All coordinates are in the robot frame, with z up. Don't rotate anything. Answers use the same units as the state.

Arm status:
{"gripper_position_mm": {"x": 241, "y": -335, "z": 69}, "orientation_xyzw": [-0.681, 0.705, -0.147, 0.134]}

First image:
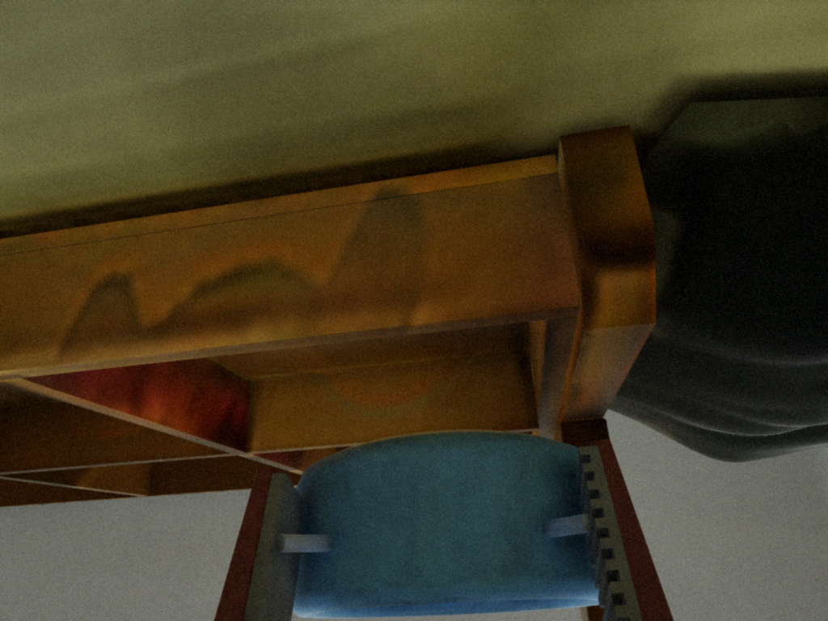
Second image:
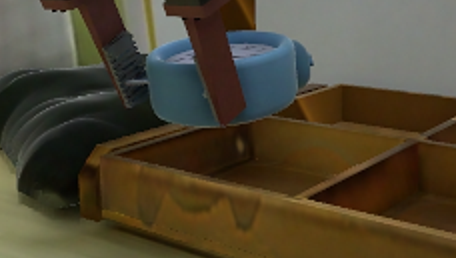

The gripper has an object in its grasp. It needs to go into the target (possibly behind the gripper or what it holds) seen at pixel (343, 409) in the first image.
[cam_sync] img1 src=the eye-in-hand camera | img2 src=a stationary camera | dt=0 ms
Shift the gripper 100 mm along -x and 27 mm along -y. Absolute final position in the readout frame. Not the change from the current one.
{"x": 141, "y": -362, "z": 69}
